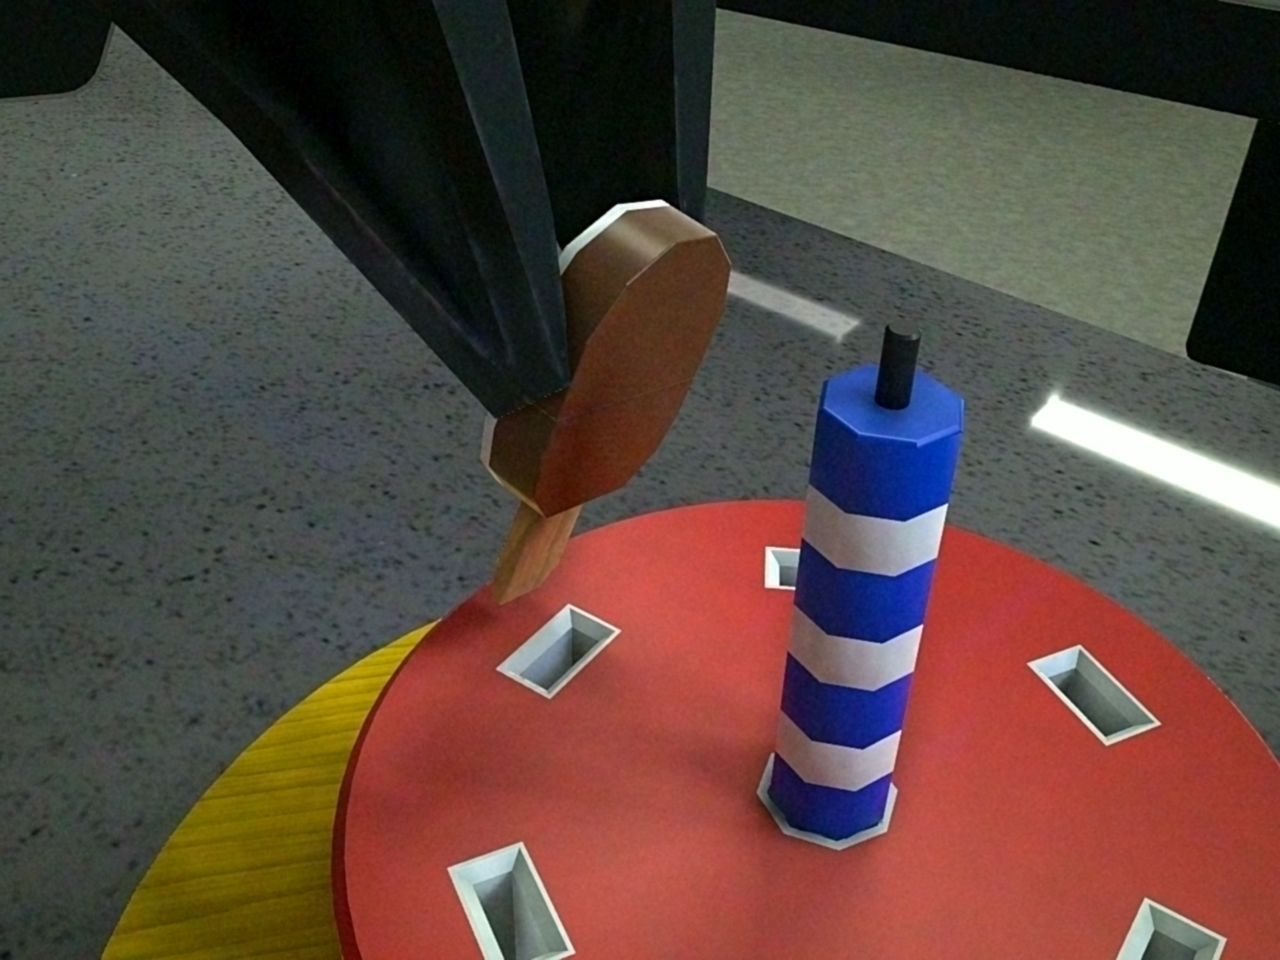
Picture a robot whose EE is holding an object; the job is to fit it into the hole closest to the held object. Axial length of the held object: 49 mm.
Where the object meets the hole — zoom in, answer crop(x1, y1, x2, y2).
crop(300, 360, 730, 790)
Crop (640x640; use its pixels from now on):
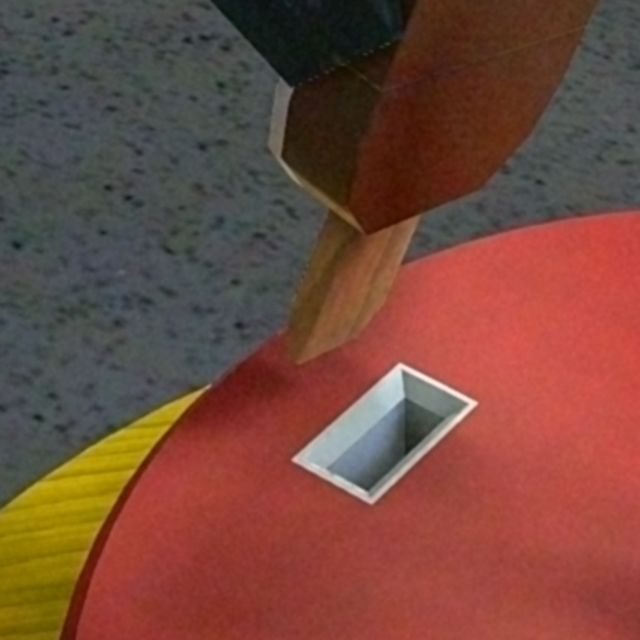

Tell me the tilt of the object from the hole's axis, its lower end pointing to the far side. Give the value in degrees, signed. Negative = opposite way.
-5

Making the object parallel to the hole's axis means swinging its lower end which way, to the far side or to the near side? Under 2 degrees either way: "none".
far side

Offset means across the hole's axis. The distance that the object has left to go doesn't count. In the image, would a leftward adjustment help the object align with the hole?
No

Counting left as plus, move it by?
-5 mm

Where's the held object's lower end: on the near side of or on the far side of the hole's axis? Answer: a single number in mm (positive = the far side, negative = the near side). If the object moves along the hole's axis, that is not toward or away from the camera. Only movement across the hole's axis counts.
3

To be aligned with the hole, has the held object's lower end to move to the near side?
yes

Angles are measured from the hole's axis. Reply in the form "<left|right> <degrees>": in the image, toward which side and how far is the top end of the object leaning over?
right 20
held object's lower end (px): (320, 347)
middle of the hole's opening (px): (386, 430)
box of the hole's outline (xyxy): [310, 375, 460, 490]
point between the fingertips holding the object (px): (467, 1)
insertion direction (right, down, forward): [-0.03, 0.80, 0.60]
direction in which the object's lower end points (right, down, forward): [-0.36, 0.81, 0.47]
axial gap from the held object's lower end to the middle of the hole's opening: 6 mm
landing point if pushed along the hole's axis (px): (322, 404)
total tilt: 20 degrees
